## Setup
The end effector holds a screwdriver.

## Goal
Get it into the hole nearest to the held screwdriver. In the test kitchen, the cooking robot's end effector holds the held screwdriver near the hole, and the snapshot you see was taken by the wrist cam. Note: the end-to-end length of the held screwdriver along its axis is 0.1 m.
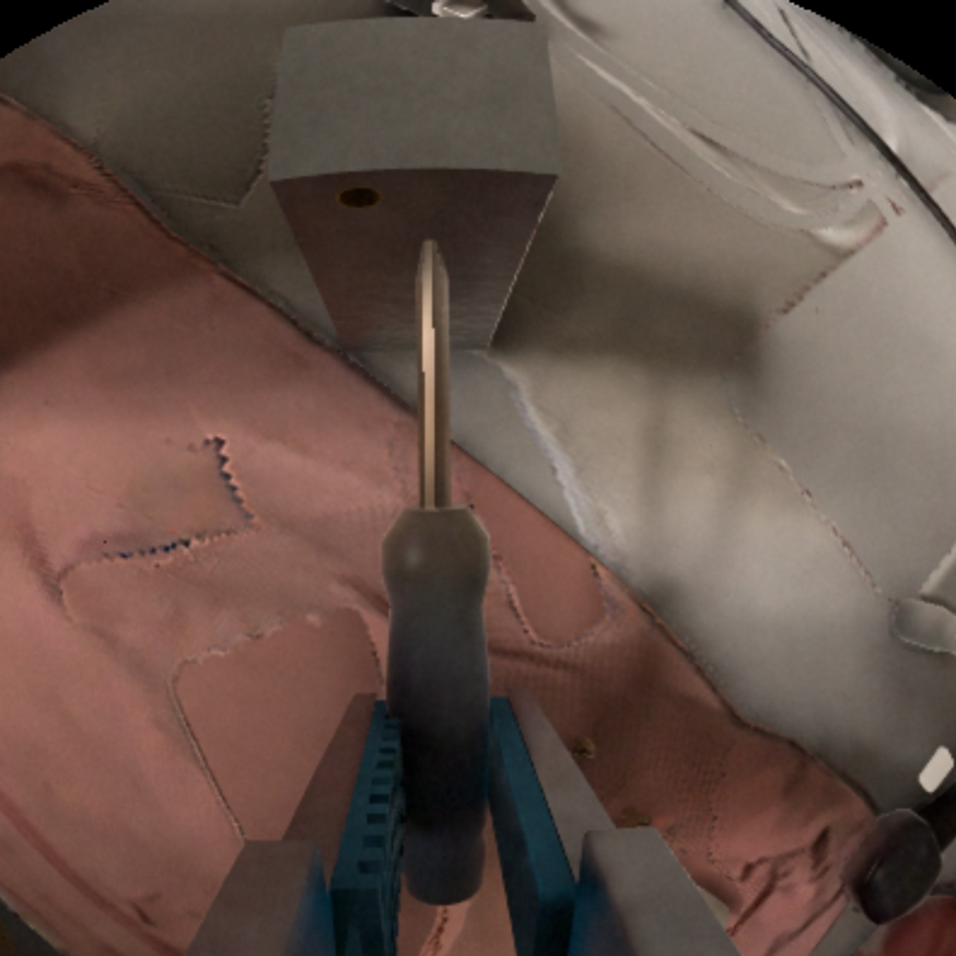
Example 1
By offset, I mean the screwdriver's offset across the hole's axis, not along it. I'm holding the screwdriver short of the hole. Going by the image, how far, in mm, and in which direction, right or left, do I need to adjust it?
8.2 mm, left
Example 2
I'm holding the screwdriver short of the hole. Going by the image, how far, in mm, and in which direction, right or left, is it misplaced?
8.2 mm, right
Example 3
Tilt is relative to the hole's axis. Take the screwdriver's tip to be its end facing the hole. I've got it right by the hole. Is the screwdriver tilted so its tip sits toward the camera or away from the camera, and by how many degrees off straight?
Tip toward the camera, 9°
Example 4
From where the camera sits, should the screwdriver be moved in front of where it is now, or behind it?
in front
